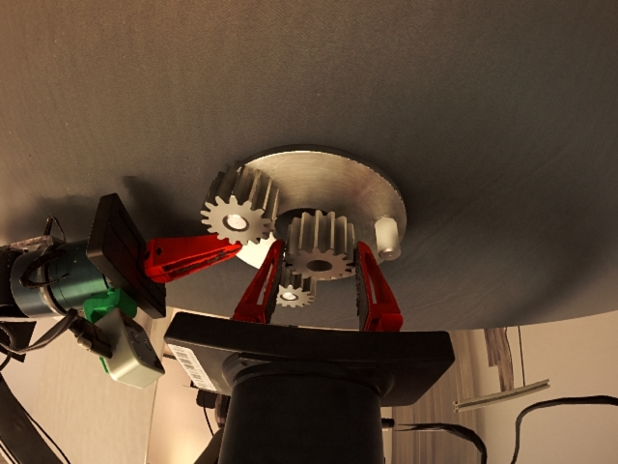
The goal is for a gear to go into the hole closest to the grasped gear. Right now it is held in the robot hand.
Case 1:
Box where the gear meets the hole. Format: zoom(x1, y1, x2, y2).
zoom(220, 130, 390, 300)
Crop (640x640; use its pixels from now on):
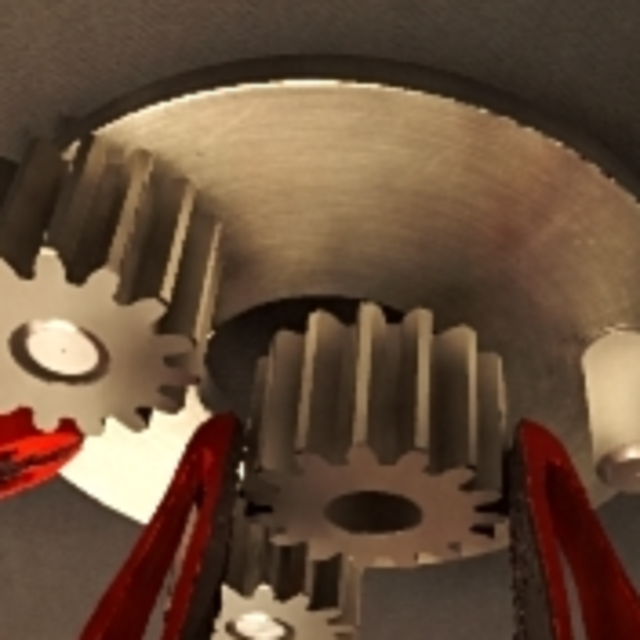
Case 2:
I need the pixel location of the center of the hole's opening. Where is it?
[330, 390]
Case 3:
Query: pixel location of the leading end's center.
[381, 380]
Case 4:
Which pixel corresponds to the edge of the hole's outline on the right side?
[466, 398]
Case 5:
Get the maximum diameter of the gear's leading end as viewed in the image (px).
248 px
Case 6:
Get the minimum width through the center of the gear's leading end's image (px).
142 px
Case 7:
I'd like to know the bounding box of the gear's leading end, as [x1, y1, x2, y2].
[258, 302, 505, 444]
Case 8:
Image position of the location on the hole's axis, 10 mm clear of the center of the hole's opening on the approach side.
[327, 434]
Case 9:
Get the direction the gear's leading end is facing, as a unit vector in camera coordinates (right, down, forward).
[0.07, -0.82, 0.56]
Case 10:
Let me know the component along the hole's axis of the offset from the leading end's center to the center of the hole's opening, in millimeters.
9 mm
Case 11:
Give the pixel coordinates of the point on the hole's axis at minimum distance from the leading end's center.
[327, 427]
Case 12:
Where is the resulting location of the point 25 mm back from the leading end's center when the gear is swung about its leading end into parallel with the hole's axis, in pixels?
[375, 505]
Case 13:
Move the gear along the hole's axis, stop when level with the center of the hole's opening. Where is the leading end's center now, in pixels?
[382, 342]
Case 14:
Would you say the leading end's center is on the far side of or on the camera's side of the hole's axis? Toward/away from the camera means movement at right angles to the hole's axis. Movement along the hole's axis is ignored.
Camera's side
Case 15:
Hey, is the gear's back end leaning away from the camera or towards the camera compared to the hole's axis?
Away
